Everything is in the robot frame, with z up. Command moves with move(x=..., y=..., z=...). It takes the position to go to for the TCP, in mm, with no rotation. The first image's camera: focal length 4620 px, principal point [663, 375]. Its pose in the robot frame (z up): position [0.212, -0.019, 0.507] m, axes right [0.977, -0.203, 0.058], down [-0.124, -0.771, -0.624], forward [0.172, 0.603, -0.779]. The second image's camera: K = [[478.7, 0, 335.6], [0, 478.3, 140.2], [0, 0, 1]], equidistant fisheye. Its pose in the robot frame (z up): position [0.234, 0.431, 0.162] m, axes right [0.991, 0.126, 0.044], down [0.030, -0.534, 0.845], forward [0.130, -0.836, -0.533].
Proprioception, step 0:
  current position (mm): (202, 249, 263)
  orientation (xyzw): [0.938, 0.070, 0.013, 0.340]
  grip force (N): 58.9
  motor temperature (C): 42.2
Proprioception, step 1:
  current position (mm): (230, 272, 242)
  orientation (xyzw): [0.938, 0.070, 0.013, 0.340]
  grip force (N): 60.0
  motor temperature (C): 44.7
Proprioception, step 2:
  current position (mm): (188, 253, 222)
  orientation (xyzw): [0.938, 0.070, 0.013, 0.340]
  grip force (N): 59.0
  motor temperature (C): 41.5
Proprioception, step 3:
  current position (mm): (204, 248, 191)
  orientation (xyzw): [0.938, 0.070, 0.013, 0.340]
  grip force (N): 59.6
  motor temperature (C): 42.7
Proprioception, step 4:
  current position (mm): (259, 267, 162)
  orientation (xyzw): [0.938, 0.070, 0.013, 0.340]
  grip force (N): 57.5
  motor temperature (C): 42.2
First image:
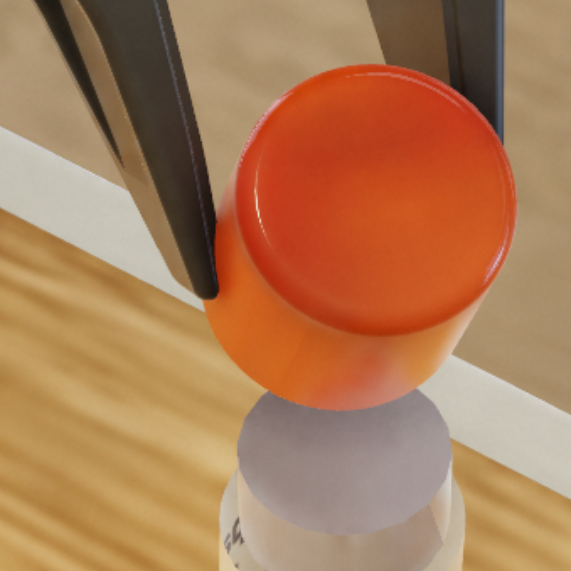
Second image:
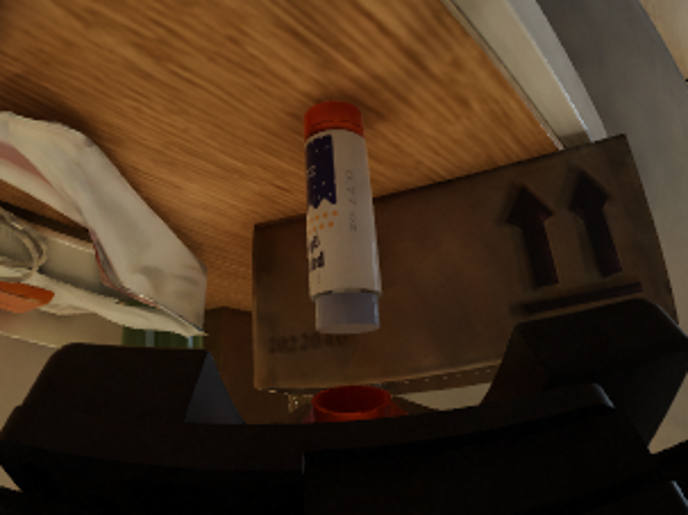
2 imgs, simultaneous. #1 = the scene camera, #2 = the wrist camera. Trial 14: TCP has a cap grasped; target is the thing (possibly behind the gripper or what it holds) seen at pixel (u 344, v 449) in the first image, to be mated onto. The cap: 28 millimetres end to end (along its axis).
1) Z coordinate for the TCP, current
162
